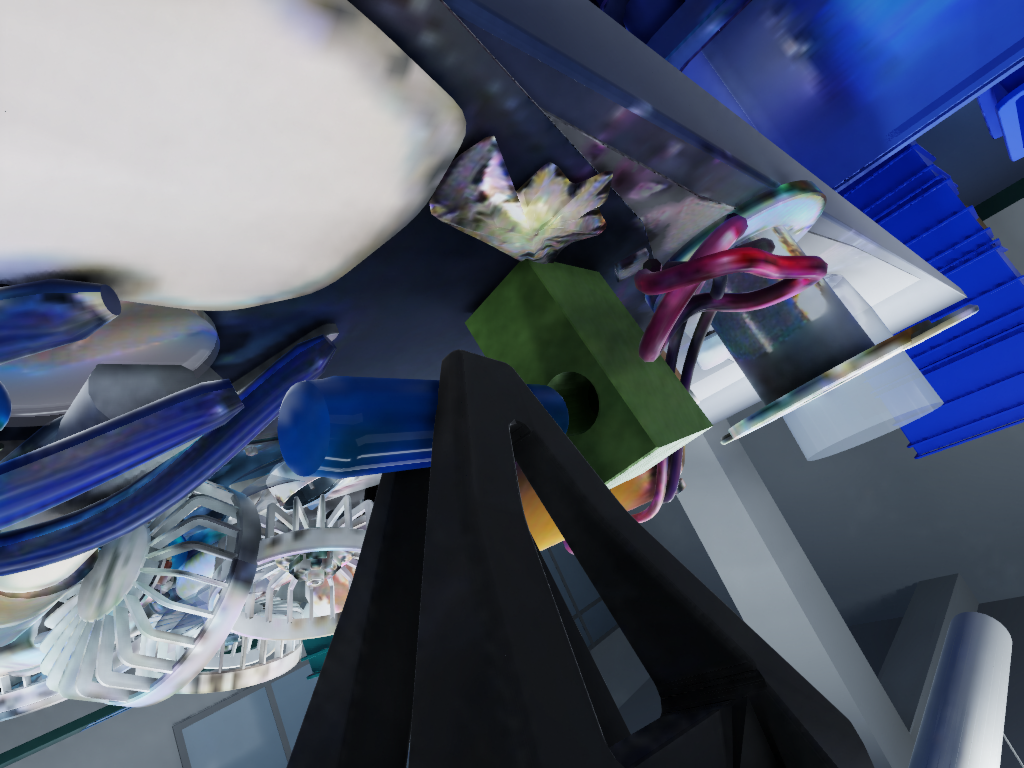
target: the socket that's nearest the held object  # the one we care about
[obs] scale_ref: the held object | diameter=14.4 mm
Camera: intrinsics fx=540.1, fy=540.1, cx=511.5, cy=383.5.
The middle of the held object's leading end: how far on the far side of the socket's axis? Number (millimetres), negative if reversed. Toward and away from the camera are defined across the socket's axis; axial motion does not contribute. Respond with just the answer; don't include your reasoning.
-0.5
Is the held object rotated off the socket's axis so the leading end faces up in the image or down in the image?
Down
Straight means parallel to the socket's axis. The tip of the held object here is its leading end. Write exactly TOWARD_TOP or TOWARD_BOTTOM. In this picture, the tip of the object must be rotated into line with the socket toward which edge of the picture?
TOWARD_TOP
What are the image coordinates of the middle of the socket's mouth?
(570, 403)
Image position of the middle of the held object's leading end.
(544, 418)
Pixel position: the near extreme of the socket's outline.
(598, 398)
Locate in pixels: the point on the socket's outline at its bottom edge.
(576, 435)
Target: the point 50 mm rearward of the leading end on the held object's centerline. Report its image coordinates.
(343, 427)
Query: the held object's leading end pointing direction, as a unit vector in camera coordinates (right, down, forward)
[0.62, 0.02, 0.79]
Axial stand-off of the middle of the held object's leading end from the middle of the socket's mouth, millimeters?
12.5 mm
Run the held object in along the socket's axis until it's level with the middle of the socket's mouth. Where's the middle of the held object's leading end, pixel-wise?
(573, 412)
